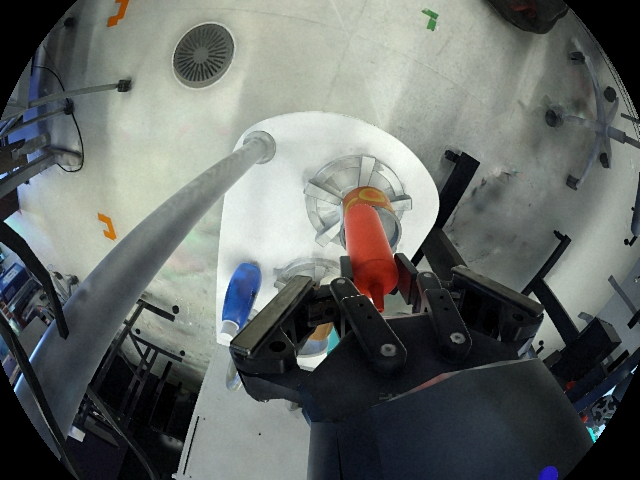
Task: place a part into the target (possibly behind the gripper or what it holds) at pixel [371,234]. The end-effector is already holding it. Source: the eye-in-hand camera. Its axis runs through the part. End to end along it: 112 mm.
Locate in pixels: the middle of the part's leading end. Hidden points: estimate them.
[361, 219]
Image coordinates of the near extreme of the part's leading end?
[357, 204]
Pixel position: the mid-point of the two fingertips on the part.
[371, 266]
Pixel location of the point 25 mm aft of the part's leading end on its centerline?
[364, 233]
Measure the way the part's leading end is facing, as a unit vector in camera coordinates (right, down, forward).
[0.04, -0.56, 0.83]
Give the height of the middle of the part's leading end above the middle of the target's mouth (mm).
3.7
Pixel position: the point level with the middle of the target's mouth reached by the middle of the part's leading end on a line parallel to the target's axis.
[361, 217]
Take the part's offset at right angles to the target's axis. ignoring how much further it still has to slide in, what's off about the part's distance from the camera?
it's too close
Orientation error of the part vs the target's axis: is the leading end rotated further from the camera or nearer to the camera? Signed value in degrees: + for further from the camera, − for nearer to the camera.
0
